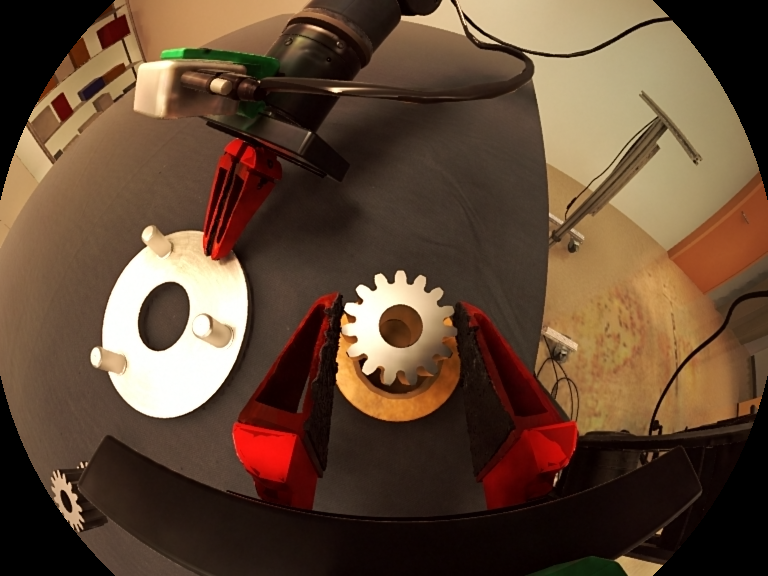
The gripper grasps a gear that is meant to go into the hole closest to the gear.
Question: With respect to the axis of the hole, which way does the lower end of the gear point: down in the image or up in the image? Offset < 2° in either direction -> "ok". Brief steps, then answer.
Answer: Lower end at x=394, y=336
20 mm back along its center line: x=399, y=328
If it were straight, that would be at x=401, y=323
The difference has a component of 5.2 px down in the image
At about 2.59 px/mm, that's 5.2 / 2.59 = 2.0 mm
Its rear end leans asin(2.0 / 20) = 6° that way, so its lower end points up in the image
=> Up
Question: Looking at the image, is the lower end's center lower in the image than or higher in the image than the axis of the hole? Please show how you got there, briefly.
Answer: Lower end at x=394, y=336, hole at x=398, y=352
Gap along the axis ≈ 24.7 mm
Pushed straight in, it lands at x=387, y=347
Its miss has a component of 5.6 px up in the image
Scale that way ≈ 1.85 px/mm
Offset = 5.6 / 1.85 = 3.0 mm
=> Higher
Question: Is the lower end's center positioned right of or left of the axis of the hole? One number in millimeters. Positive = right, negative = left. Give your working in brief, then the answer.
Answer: Lower end at x=394, y=336, hole at x=398, y=352
Gap along the axis ≈ 24.7 mm
Pushed straight in, it lands at x=387, y=347
Its miss has a component of 11.3 px left
Scale that way ≈ 1.88 px/mm
Offset = 11.3 / 1.88 = 6.0 mm
=> -6.0
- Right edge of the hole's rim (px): x=438, y=352
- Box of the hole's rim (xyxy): [357, 314, 438, 393]
